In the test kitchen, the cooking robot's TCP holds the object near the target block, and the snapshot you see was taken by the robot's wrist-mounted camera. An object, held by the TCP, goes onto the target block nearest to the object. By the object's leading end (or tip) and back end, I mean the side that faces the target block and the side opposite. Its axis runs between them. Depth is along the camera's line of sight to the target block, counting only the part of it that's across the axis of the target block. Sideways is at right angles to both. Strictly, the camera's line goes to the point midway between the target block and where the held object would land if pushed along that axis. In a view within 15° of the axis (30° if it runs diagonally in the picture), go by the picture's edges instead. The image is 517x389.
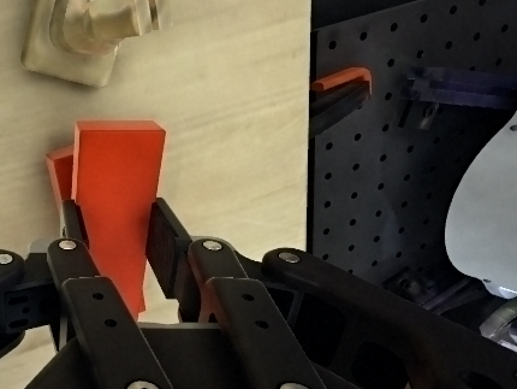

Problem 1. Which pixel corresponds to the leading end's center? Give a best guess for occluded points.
(104, 225)
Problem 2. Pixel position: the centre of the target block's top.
(104, 243)
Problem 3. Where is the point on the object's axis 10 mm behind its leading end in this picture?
(109, 237)
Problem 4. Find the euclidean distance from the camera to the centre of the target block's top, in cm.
19.9 cm
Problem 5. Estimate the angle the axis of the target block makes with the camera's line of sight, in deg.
33.3
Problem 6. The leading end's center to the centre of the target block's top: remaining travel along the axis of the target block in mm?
12.2 mm
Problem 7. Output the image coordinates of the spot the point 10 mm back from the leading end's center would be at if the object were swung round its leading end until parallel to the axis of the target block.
(114, 235)
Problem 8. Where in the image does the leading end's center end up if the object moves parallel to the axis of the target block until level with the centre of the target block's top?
(94, 215)
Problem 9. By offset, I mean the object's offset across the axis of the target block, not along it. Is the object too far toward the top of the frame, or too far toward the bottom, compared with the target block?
Too far toward the top
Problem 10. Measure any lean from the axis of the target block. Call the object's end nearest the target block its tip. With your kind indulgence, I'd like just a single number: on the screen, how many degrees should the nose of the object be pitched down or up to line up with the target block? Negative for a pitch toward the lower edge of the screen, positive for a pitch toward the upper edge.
-12.9°
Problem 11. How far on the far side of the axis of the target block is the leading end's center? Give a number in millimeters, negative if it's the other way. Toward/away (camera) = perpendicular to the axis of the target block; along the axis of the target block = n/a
-14.0
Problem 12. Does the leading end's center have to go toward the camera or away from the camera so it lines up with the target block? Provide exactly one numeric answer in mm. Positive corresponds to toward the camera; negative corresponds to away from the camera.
-14.0
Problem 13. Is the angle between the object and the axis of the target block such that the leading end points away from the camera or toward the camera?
away
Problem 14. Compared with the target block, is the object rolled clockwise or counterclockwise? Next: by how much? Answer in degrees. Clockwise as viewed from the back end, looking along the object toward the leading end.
13.4° clockwise
